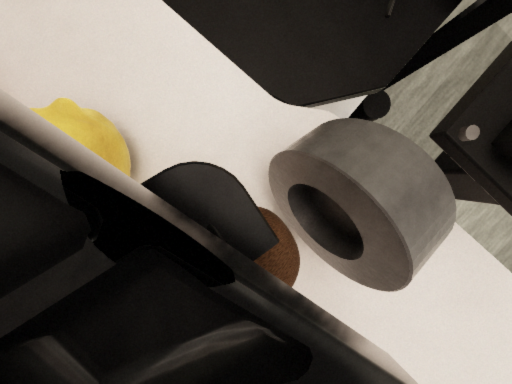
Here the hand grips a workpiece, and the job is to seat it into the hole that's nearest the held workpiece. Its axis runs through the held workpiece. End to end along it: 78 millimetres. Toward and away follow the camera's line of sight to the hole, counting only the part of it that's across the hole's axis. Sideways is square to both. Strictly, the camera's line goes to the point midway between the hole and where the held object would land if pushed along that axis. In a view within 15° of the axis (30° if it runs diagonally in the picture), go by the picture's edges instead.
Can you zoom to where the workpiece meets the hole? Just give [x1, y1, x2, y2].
[210, 130, 420, 340]
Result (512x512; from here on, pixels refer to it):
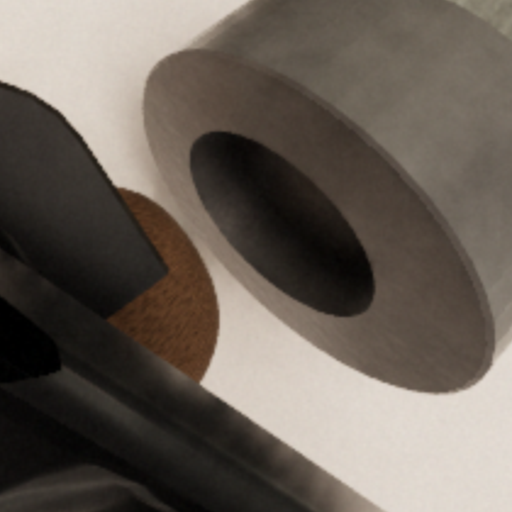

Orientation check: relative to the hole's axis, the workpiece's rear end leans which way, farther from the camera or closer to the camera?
farther

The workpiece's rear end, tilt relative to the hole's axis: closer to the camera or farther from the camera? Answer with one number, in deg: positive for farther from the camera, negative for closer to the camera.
6
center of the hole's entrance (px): [267, 225]
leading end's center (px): [189, 245]
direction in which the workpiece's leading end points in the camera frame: [0.85, -0.51, 0.15]
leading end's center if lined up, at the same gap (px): [209, 275]
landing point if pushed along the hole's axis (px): [248, 195]
